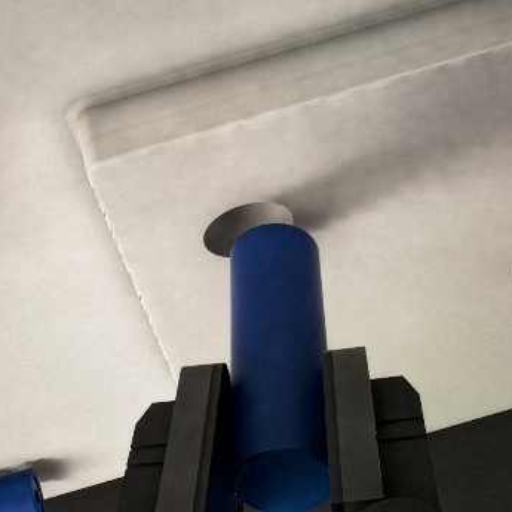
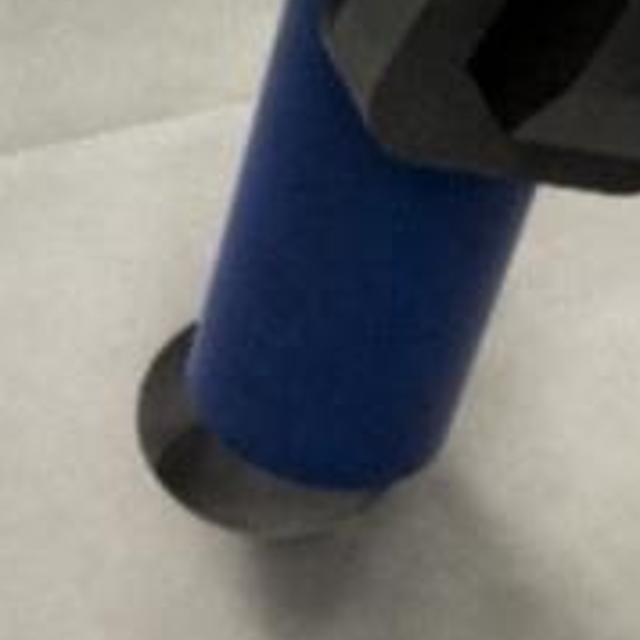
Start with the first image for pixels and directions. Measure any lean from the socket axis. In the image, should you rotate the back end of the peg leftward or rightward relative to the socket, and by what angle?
Rightward, 10.5°
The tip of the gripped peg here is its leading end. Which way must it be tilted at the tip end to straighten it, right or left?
left
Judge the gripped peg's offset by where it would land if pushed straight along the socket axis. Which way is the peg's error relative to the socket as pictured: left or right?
Right
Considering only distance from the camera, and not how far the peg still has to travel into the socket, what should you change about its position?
Move it farther from the camera
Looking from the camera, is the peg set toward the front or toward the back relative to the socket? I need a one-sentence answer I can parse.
It is set toward the front.
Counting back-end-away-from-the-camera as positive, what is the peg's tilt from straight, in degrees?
-15.1 degrees
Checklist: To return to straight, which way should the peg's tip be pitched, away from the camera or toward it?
The tip should be pitched 15.1° toward the camera.
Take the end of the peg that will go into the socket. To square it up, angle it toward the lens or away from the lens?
Toward the lens
